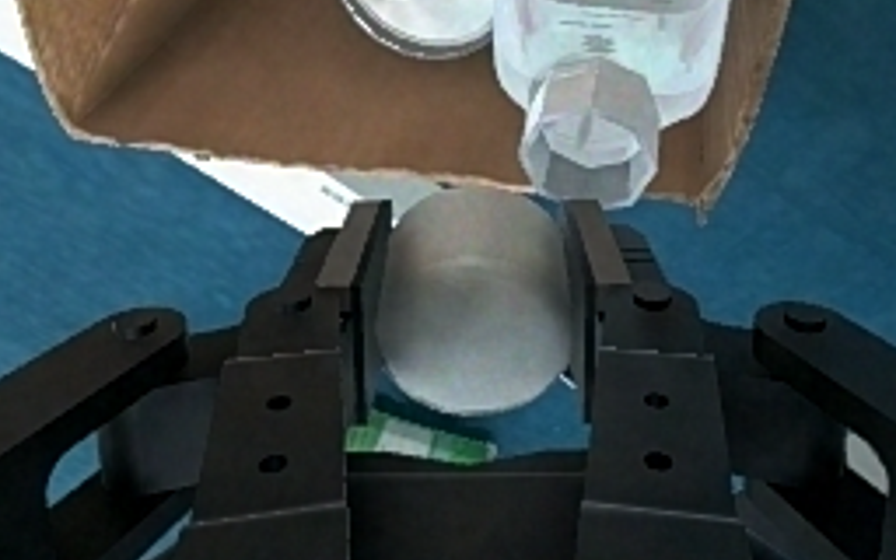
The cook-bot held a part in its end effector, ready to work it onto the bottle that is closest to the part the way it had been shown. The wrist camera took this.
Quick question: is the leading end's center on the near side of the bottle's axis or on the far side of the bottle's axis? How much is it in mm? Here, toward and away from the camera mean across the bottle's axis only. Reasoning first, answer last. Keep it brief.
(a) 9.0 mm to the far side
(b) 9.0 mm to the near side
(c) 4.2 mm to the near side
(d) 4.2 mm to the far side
Leading end at (476, 261), bottle at (586, 163)
Gap along the axis ≈ 23.1 mm
Pushed straight on, it lands at (501, 177)
Its miss has a component of 34.9 px to the far side
Scale that way ≈ 3.89 px/mm
Offset = 34.9 / 3.89 = 9.0 mm
So: a
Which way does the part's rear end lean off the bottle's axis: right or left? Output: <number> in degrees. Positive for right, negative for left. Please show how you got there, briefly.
Leading end at (476, 261)
20 mm back along its center line: (474, 341)
If it were straight, that would be at (448, 352)
The difference has a component of 23.7 px right
At about 6.36 px/mm, that's 23.7 / 6.36 = 3.7 mm
Its rear end leans asin(3.7 / 20) = 11° that way, so its leading end points left
So: 11
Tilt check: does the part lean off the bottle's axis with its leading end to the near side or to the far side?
Far side
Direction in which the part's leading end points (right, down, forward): [-0.01, -0.43, 0.90]
